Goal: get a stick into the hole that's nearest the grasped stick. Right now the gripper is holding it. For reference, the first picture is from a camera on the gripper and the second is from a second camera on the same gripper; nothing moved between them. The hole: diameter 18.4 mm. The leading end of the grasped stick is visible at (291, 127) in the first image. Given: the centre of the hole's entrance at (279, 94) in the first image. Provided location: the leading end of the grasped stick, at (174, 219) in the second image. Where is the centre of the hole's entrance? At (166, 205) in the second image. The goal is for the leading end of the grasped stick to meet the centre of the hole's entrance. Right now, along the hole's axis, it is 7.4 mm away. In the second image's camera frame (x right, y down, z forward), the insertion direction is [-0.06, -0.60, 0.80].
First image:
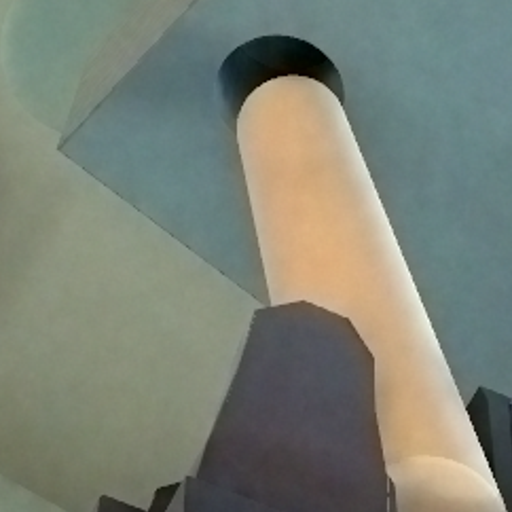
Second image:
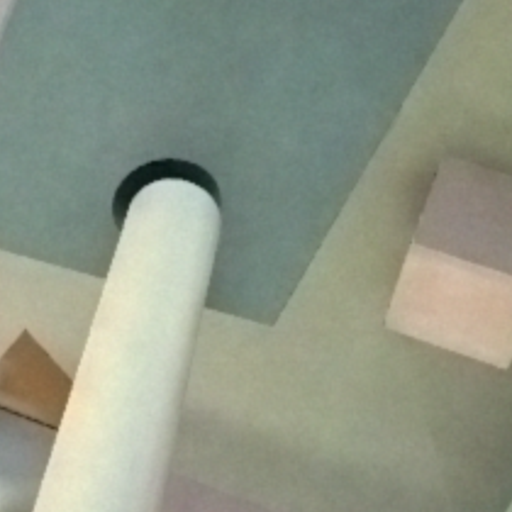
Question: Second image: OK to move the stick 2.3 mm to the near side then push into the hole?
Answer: No. That move goes the wrong way. Tilt the stick's back end 12.0° right and 6.6° to the far side, pivoting on its leading end. Move the stick 2.3 mm to the far side. Then push it straight in.
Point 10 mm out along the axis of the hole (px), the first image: (274, 127)
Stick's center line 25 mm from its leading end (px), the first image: (309, 184)
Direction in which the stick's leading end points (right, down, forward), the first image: [-0.09, -0.22, 0.97]
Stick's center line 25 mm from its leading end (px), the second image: (153, 303)
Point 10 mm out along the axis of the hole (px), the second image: (172, 240)
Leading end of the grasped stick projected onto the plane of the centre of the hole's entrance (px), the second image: (170, 193)
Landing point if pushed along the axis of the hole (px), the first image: (293, 102)
